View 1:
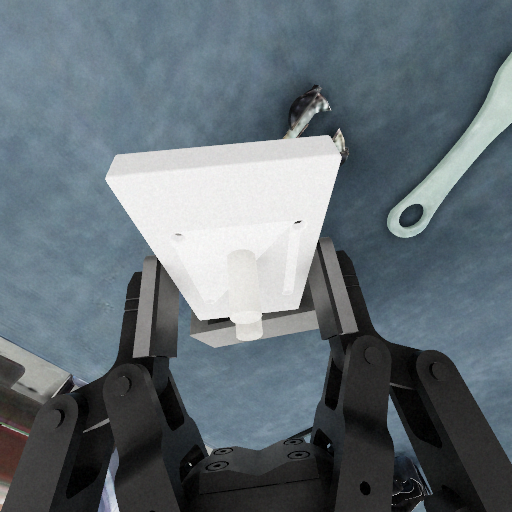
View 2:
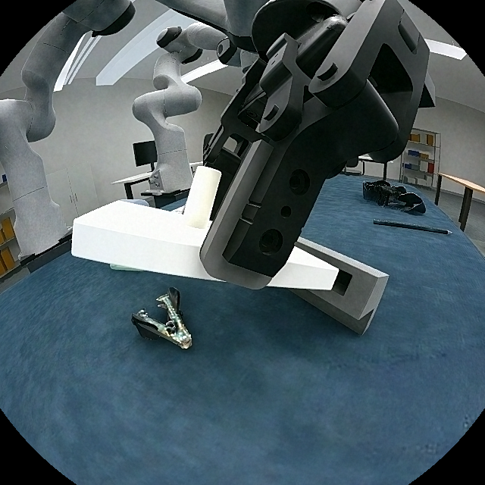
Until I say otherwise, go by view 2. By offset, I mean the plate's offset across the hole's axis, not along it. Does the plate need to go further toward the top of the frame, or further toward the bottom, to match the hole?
Further toward the bottom
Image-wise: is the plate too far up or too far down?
Too far up
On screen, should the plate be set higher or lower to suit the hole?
lower
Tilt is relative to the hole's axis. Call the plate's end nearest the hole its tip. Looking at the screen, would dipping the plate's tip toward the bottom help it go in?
No
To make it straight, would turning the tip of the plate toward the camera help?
No
